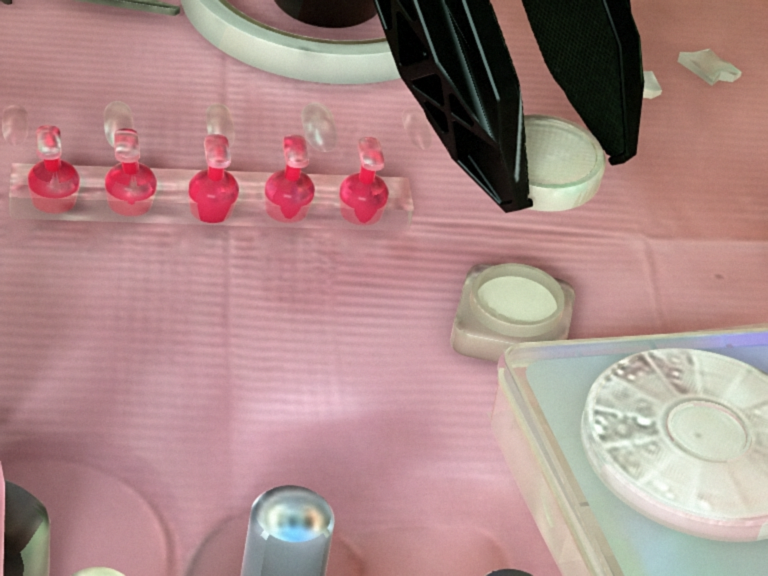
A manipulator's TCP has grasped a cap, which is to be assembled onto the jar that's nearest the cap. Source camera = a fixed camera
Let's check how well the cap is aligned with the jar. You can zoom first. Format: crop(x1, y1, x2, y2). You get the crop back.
crop(380, 60, 720, 400)
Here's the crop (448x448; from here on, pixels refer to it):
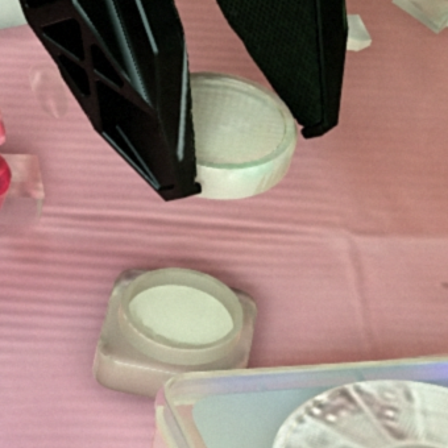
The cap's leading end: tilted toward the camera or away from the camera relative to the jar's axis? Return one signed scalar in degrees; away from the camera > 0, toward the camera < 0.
+2
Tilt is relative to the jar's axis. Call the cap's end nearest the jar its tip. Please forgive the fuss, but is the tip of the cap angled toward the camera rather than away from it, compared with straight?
No
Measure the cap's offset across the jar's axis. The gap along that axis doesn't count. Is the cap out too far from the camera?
No
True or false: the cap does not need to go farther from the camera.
False
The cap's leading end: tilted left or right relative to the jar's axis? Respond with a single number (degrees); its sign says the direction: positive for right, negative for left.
+1
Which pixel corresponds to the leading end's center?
[212, 146]
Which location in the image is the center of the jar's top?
[183, 308]
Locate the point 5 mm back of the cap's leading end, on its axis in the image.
[216, 126]
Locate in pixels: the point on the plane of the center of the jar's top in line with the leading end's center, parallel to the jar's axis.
[171, 328]
